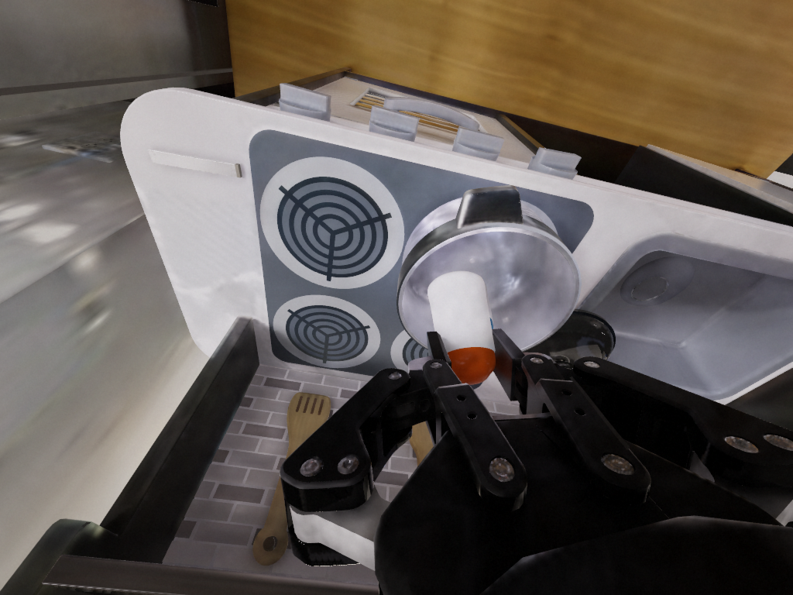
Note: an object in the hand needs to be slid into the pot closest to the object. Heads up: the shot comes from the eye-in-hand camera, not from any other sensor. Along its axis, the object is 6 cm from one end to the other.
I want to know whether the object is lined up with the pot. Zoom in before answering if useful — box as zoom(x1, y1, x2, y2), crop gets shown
zoom(230, 140, 630, 540)
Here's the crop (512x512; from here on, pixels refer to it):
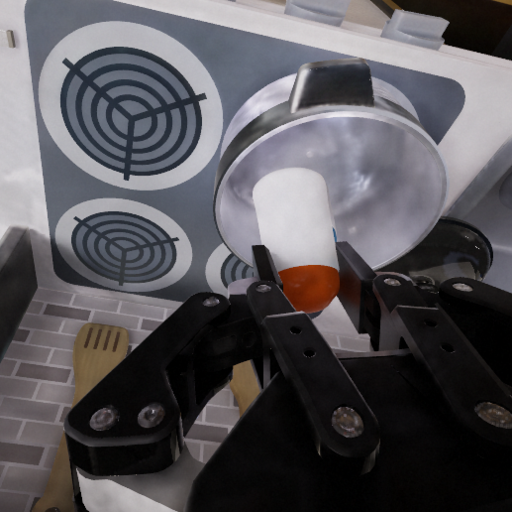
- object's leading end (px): (287,185)
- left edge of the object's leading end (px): (254,192)
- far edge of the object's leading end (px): (292,201)
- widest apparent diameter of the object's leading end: 70 px
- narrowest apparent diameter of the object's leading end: 36 px
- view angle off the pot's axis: 44°
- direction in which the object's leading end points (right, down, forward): [-0.04, -0.86, 0.51]
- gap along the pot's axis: 0.0111 m
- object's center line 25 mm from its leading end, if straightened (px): (293,221)
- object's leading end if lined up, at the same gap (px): (329,227)
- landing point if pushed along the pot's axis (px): (285,171)
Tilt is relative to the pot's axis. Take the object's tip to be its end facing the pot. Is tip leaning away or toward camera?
toward
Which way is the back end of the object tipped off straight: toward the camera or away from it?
The back end is tipped away from the camera.
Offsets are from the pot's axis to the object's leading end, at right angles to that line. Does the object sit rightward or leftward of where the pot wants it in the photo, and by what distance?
Leftward, 15.4 mm
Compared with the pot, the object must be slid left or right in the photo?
Right
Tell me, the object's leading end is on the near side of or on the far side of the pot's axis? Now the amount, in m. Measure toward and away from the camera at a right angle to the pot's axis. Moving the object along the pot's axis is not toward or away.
near side, 0.0333 m
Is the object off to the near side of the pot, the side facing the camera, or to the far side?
near
